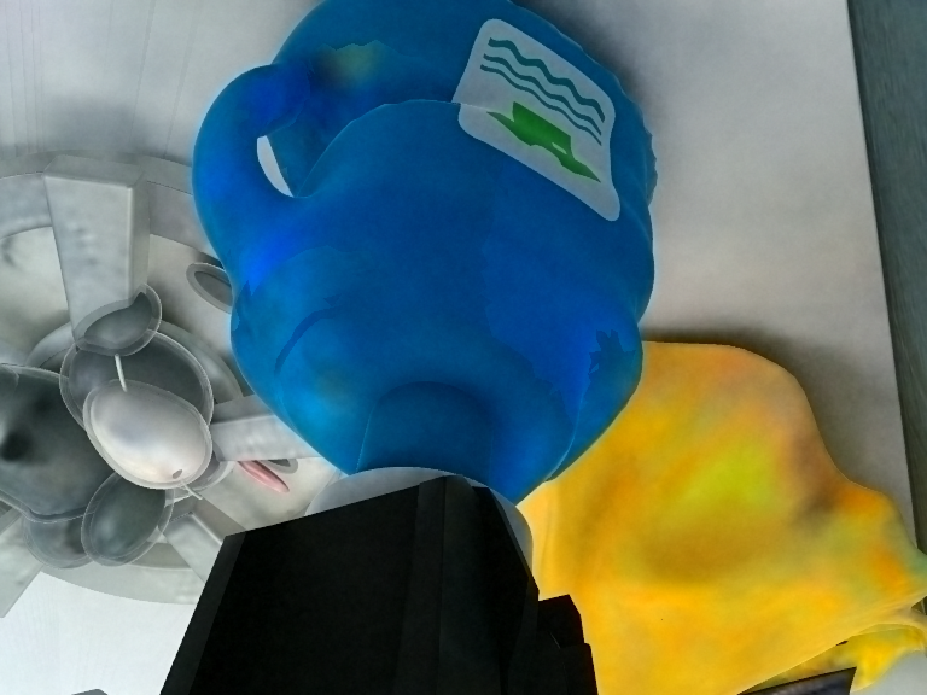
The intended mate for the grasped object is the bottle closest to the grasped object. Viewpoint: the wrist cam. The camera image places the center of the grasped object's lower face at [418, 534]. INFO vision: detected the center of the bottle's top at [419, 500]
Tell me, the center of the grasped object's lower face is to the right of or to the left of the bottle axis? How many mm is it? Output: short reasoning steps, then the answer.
Leading end at [418, 534], bottle at [419, 500]
Gap along the axis ≈ 5.2 mm
Pushed straight on, it lands at [423, 501]
Its miss has a component of 3.7 px right
Scale that way ≈ 8.88 px/mm
Offset = 3.7 / 8.88 = 0.4 mm
So: 0.4 mm right

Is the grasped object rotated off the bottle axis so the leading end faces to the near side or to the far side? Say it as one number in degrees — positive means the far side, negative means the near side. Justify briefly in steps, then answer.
Leading end at [418, 534]
10 mm back along its center line: [408, 616]
If it were straight, that would be at [408, 604]
The difference has a component of 12.9 px to the far side
At about 6.63 px/mm, that's 12.9 / 6.63 = 1.9 mm
Its rear end leans asin(1.9 / 10) = 11° that way, so its leading end points to the near side
So: -11
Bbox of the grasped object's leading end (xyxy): [304, 463, 532, 594]
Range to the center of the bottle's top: 12.2 cm
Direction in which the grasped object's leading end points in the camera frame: [0.07, -0.72, 0.69]
